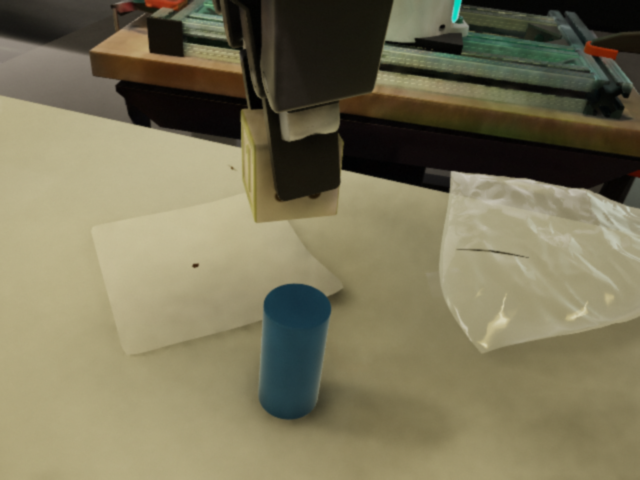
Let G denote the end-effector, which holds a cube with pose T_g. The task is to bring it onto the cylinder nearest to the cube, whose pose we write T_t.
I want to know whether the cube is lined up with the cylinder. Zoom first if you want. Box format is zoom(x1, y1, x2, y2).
zoom(120, 80, 390, 350)
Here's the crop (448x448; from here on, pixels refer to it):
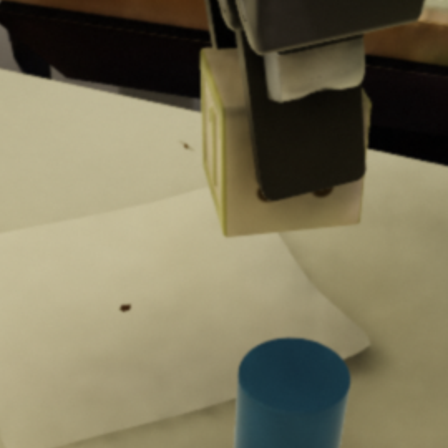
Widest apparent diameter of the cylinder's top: 113 px
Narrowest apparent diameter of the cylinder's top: 77 px
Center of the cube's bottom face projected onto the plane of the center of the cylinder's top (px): (265, 364)
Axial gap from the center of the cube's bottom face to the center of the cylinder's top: 51.0 mm
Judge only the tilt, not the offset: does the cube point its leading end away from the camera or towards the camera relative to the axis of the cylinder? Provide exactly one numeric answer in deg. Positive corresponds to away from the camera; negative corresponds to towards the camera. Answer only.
1
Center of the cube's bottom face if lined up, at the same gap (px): (312, 204)
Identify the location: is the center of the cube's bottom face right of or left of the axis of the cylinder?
Left
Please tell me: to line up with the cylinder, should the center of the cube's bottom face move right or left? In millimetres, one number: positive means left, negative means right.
-7.6
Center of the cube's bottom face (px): (279, 196)
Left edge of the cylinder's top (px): (237, 368)
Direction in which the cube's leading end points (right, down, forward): [-0.08, 0.80, 0.60]
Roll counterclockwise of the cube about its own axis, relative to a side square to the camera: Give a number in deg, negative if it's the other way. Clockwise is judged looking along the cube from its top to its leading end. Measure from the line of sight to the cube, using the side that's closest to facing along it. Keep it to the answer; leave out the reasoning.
15
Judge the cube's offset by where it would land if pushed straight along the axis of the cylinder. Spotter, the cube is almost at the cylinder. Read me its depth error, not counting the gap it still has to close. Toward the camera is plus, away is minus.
-2.3 mm
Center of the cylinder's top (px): (294, 373)
